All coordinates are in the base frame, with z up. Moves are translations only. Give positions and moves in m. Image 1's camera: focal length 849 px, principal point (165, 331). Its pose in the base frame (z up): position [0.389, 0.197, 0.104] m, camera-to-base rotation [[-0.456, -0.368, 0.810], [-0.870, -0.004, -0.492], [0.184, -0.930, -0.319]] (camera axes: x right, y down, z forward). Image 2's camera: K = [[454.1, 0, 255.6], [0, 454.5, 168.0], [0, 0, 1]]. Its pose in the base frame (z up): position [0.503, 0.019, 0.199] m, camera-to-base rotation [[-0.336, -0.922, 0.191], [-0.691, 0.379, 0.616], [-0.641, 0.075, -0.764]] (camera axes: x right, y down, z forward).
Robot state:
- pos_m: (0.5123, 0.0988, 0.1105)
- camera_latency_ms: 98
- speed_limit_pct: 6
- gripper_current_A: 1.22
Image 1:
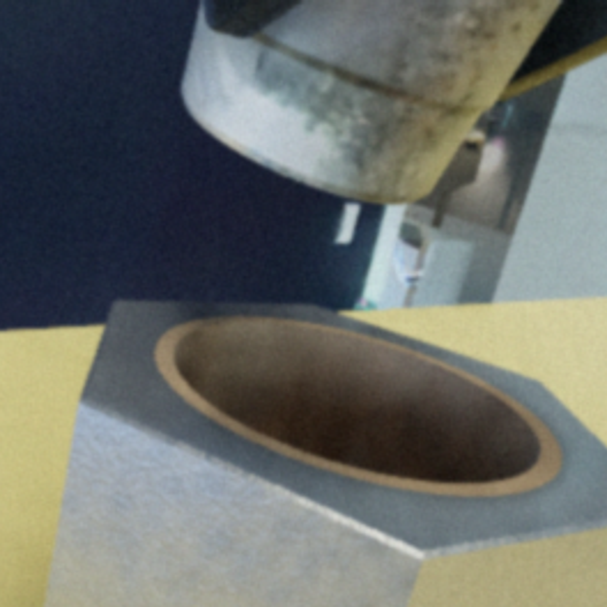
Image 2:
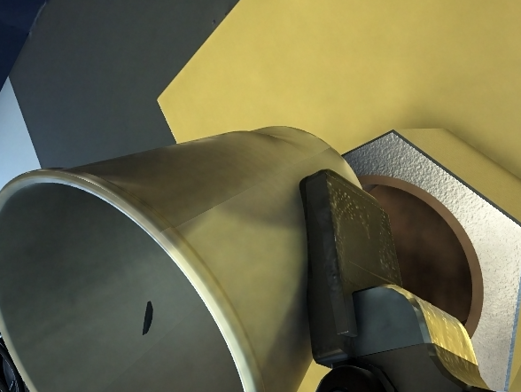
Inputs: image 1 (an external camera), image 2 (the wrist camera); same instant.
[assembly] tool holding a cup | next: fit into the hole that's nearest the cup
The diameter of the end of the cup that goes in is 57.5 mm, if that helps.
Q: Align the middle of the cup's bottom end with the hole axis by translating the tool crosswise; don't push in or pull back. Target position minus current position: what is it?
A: (-0.0295, 0.0011, 0.0000)
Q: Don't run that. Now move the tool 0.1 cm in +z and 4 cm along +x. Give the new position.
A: (0.5523, 0.0988, 0.1115)
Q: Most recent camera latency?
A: 98 ms
